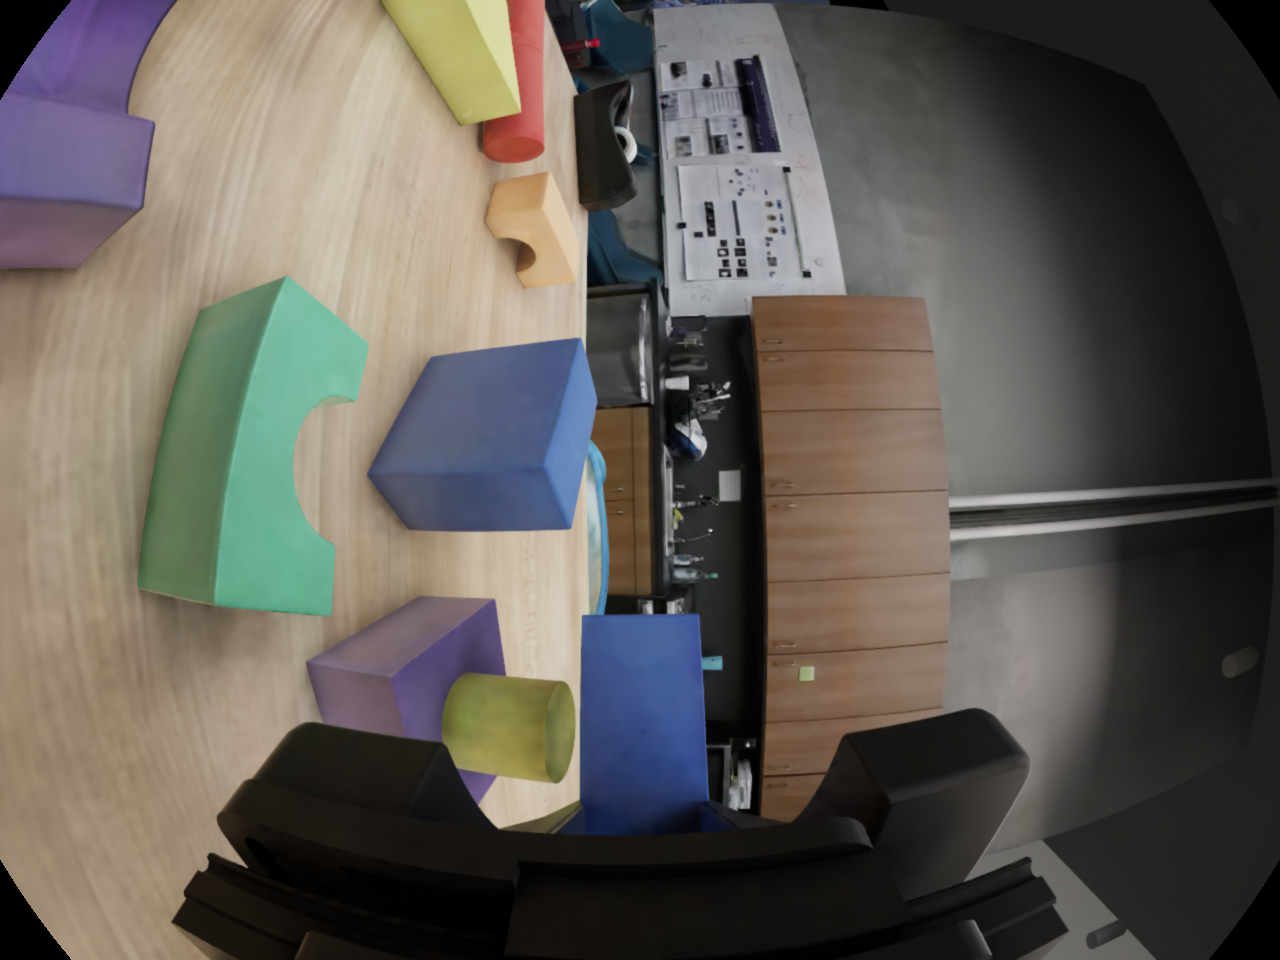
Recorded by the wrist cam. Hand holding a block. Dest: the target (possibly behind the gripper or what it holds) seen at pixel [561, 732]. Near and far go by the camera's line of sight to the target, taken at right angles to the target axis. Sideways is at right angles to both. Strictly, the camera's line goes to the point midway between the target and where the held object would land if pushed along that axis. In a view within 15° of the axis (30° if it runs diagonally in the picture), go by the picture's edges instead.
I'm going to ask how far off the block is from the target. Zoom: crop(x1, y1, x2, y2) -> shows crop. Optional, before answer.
crop(390, 490, 800, 900)
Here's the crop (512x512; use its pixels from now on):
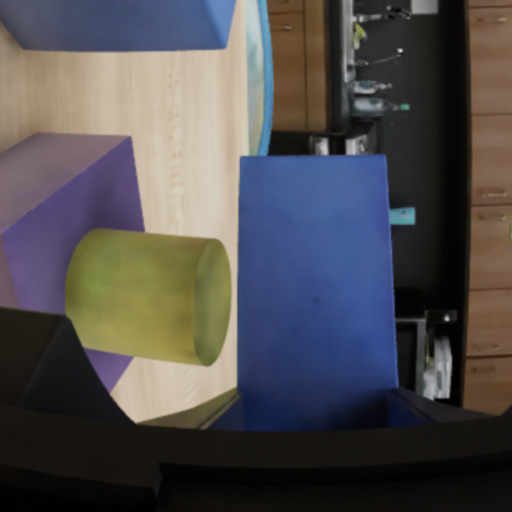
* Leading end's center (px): [250, 312]
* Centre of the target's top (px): [214, 302]
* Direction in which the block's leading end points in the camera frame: [-1.00, 0.01, -0.01]
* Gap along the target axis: 10 mm
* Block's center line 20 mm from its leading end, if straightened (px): [320, 316]
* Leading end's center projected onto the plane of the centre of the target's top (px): [216, 309]
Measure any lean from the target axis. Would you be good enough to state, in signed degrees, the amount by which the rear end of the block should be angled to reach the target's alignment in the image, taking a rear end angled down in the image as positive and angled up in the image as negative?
+3°
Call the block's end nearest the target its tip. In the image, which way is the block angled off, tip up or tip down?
Tip down
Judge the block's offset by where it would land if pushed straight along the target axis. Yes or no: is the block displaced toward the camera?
No
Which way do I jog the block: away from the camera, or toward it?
toward
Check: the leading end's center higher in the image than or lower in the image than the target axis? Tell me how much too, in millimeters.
2 mm lower
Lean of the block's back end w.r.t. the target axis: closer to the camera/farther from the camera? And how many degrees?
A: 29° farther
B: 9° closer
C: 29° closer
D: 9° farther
D
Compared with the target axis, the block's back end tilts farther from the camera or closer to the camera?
Farther
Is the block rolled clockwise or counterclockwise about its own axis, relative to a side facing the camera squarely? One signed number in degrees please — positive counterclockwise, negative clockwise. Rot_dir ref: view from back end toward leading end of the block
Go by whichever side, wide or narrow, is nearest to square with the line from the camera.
-2
